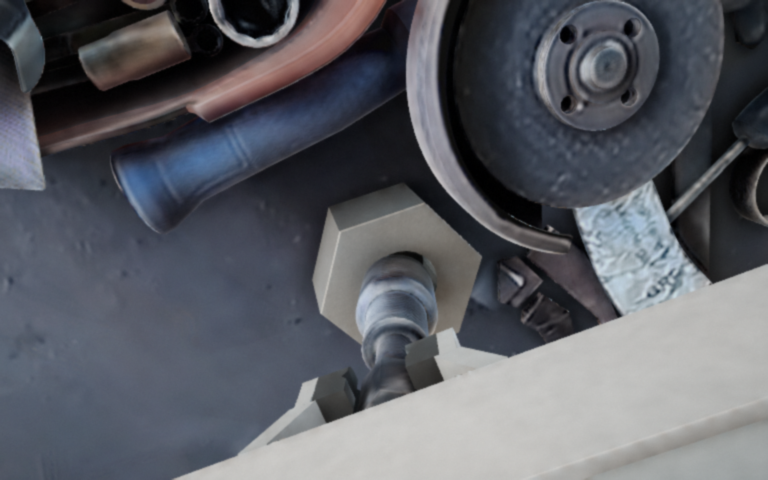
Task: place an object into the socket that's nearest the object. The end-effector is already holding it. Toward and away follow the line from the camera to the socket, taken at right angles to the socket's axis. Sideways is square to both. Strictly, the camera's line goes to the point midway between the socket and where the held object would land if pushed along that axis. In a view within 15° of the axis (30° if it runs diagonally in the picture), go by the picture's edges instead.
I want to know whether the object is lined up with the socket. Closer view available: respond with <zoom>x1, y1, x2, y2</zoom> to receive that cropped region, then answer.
<zoom>310, 220, 570, 480</zoom>
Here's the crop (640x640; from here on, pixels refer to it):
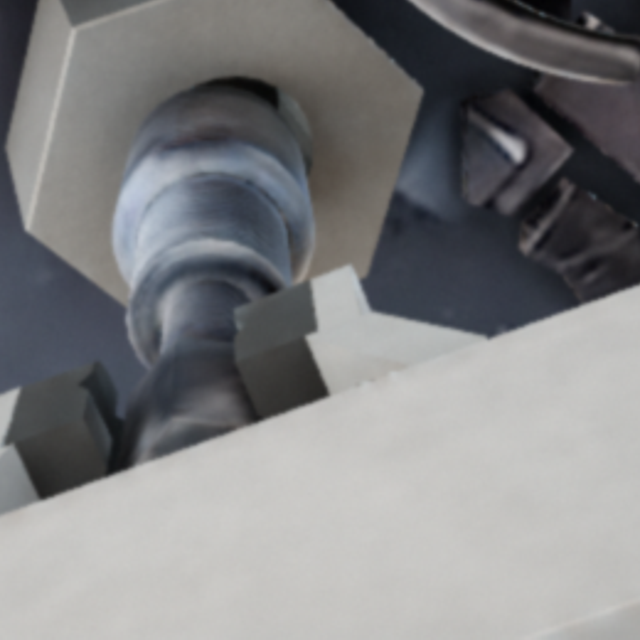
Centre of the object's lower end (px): [214, 168]
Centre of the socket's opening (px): [228, 160]
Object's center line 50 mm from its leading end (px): [212, 275]
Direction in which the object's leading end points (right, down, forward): [0.03, -0.24, 0.97]
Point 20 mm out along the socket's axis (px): [254, 204]
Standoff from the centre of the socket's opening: 4 mm
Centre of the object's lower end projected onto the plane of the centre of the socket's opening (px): [210, 160]
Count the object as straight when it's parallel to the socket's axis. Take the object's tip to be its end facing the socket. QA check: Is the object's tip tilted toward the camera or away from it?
The tip is tilted 11° away from the camera.
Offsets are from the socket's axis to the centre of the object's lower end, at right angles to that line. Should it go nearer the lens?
No
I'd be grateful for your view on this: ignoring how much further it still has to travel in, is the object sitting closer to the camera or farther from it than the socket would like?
closer
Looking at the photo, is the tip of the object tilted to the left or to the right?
To the right.
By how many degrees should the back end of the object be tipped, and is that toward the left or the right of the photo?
9°, toward the right.
